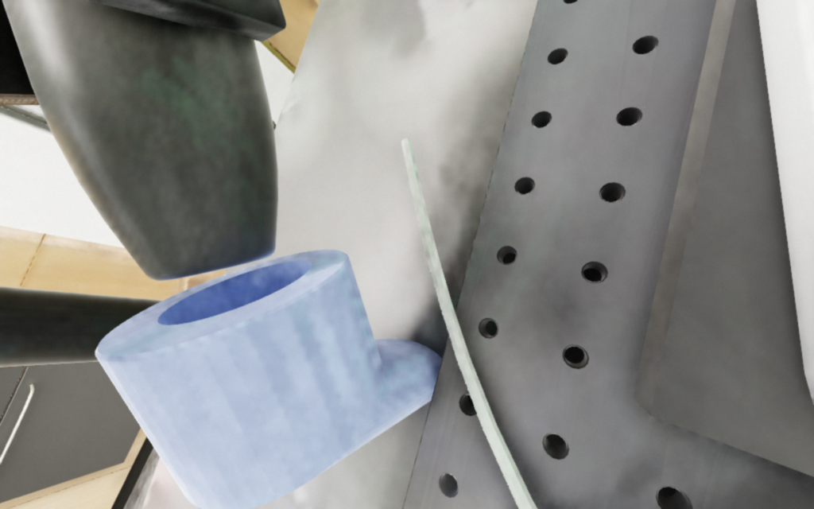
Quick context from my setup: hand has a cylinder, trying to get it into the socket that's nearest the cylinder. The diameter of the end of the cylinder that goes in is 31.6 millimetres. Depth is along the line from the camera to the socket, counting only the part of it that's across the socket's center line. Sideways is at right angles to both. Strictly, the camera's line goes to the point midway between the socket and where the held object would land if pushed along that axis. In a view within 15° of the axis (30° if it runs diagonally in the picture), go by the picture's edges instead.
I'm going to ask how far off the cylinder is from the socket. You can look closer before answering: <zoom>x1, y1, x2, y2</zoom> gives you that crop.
<zoom>20, 0, 470, 450</zoom>
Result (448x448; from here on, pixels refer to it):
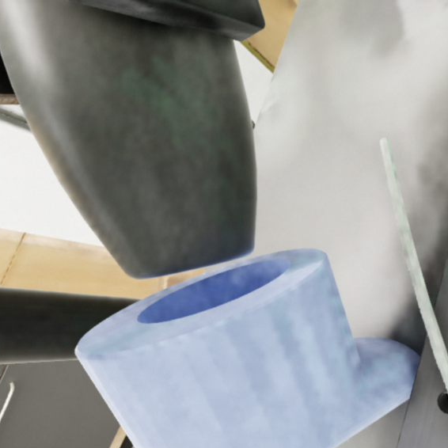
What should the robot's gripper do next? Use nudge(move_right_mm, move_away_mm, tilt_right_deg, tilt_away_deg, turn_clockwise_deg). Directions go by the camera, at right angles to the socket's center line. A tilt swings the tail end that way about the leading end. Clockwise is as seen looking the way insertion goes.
nudge(2.7, -3.1, -7, -6, 0)
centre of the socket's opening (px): (221, 285)
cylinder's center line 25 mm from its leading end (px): (168, 159)
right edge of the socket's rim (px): (287, 260)
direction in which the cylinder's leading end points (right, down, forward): [0.19, 0.97, 0.13]
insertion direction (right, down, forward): [0.24, 0.93, 0.28]
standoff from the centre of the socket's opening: 5.4 mm
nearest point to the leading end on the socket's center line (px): (212, 264)
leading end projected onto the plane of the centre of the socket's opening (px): (208, 287)
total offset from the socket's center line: 4.1 mm
